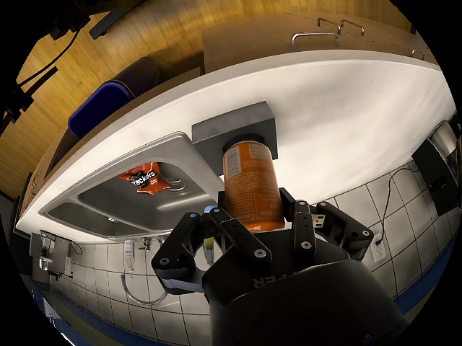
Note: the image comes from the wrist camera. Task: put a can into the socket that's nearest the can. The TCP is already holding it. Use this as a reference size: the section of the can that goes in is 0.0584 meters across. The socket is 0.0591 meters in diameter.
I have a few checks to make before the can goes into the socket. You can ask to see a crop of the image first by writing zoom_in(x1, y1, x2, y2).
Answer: zoom_in(160, 90, 300, 230)
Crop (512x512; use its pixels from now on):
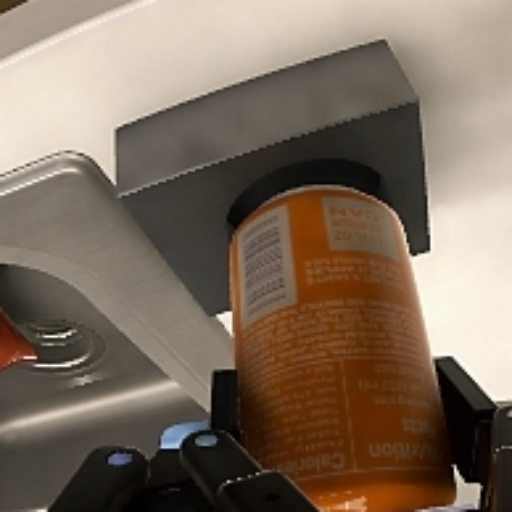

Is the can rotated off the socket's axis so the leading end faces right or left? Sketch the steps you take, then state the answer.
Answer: Leading end at (315, 231)
50 mm back along its center line: (333, 366)
If it were straight, that would be at (351, 362)
The difference has a component of 18.9 px left
At about 3.38 px/mm, that's 18.9 / 3.38 = 5.6 mm
Its tail end leans asin(5.6 / 50) = 6° that way, so its leading end points right
So: Right

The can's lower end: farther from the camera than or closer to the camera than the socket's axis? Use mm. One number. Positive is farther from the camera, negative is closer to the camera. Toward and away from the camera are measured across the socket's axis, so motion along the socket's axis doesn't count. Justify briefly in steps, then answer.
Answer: Leading end at (315, 231), socket at (310, 220)
Gap along the axis ≈ 5.4 mm
Pushed straight in, it lands at (311, 219)
Its miss has a component of 0.5 px closer to the camera
Scale that way ≈ 1.78 px/mm
Offset = 0.5 / 1.78 = 0.3 mm
So: -0.3
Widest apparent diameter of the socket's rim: 171 px
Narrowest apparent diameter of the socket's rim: 106 px
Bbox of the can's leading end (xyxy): [242, 182, 386, 271]
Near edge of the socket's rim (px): (293, 163)
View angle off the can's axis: 53 degrees
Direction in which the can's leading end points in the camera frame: [-0.06, -0.86, 0.51]
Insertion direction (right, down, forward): [-0.17, -0.84, 0.52]
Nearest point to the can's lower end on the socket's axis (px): (313, 232)
